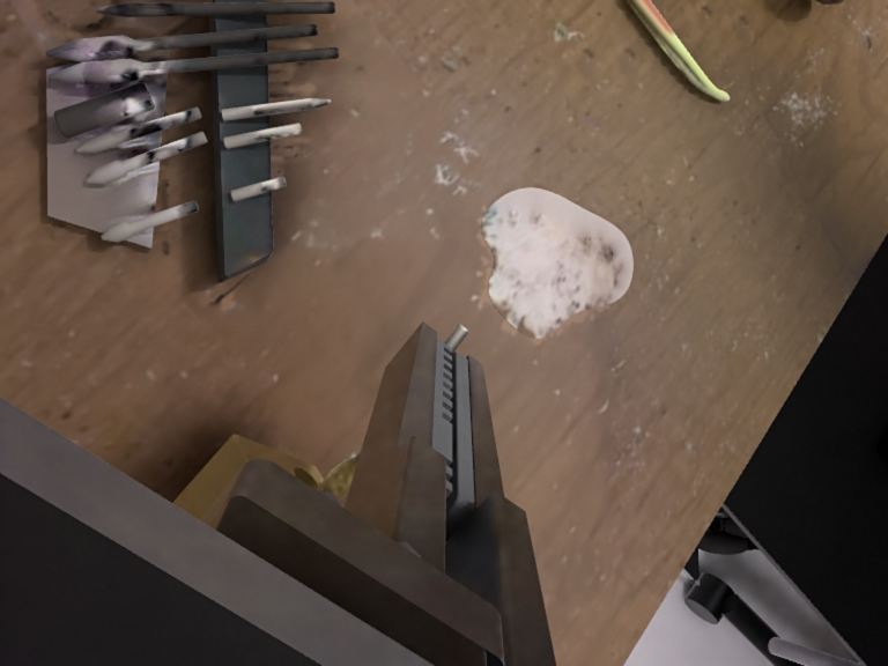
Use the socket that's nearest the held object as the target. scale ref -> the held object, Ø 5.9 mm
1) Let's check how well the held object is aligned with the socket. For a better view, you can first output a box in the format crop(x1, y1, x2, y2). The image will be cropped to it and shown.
crop(250, 440, 370, 560)
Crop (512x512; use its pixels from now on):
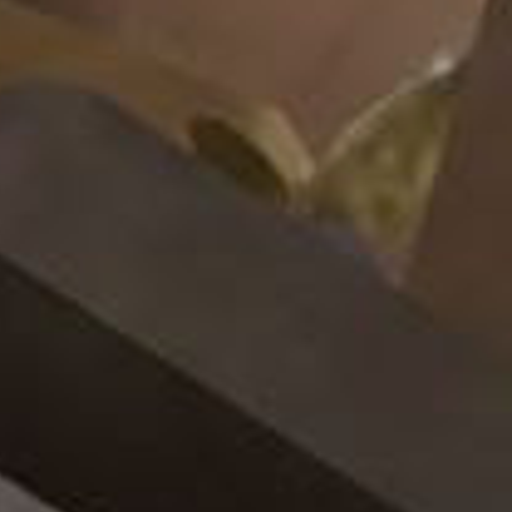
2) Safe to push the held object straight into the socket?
No. Tilt the held object's rear end 4.6° right and 2.0° farther from the camera, pivoting on its leading end. Shift the held object 5.9 mm left and 3.6 mm farther from the camera. Then push it straight in.
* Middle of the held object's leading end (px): (330, 245)
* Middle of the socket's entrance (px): (240, 164)
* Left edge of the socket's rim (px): (190, 118)
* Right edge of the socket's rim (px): (291, 211)
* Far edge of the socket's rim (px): (257, 147)
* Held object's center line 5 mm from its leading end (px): (391, 166)
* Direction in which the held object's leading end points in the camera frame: [-0.60, 0.78, 0.15]
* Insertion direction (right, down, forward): [-0.67, 0.74, 0.12]
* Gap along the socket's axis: 1.4 mm
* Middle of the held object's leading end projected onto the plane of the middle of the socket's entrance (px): (311, 266)
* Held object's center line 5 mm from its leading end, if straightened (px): (398, 170)
